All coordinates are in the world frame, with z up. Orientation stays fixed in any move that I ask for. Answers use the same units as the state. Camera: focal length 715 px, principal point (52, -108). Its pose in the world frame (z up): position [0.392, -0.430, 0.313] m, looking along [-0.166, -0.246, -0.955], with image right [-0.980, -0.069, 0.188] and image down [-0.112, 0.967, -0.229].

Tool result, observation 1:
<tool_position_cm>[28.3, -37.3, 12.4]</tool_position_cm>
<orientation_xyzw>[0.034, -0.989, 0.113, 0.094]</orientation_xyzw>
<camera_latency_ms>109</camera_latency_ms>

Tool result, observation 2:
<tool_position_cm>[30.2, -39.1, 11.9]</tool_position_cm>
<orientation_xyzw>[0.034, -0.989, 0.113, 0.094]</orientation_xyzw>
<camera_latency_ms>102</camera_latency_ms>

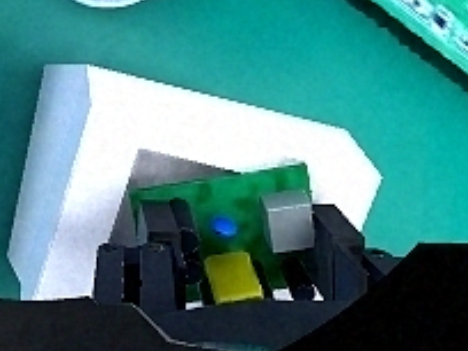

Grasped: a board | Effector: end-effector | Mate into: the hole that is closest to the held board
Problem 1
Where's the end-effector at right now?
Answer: [30.2, -39.1, 11.9]
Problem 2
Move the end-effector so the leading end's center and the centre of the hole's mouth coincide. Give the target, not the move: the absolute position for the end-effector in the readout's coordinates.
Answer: [30.7, -39.2, 11.6]
